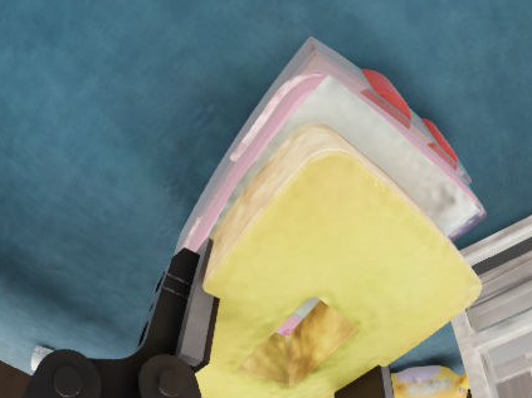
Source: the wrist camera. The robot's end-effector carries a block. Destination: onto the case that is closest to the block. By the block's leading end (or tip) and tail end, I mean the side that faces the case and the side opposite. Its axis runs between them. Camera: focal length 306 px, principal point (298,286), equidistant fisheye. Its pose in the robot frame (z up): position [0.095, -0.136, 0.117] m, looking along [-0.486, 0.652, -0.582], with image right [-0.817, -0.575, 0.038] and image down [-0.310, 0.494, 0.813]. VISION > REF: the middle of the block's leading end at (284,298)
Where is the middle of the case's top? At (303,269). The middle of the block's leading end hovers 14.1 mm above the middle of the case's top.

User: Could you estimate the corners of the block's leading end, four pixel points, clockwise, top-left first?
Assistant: (308,106), (455,244), (274,387), (143,342)
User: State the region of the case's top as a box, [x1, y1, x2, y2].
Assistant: [161, 66, 489, 348]
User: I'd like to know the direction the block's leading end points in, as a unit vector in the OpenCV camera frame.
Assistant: [-0.11, -0.68, 0.73]
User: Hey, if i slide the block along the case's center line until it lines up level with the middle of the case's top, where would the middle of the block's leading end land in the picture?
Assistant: (284,268)
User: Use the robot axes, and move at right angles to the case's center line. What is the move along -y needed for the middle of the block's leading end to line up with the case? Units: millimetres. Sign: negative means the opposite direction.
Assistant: 3
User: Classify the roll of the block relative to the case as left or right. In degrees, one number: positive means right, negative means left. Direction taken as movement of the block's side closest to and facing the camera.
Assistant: 4.7
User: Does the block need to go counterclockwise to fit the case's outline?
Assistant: Yes
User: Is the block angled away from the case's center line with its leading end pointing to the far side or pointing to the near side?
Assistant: far side
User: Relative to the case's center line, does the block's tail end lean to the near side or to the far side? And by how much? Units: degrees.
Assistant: 11.2 degrees to the near side
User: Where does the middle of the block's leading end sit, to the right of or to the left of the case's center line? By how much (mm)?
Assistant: 7 mm left
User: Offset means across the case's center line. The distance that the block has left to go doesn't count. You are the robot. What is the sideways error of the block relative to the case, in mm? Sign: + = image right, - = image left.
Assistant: -7 mm
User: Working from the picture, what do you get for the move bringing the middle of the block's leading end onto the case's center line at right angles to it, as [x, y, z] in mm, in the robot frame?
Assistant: [-6.5, -3.4, 0.0]
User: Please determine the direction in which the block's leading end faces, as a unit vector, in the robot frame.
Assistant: [-0.05, 0.20, -0.98]
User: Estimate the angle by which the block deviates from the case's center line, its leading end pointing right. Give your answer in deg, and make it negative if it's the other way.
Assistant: -4.2
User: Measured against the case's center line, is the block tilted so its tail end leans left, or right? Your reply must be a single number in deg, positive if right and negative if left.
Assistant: 4.2
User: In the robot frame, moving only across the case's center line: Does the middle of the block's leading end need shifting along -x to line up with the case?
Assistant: yes
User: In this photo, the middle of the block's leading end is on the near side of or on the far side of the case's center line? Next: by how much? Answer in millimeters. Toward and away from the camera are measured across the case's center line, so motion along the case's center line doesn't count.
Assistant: 1 mm to the near side
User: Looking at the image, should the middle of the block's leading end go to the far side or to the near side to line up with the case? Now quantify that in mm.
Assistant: 1 mm to the far side
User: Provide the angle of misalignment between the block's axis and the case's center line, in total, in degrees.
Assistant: 11.9
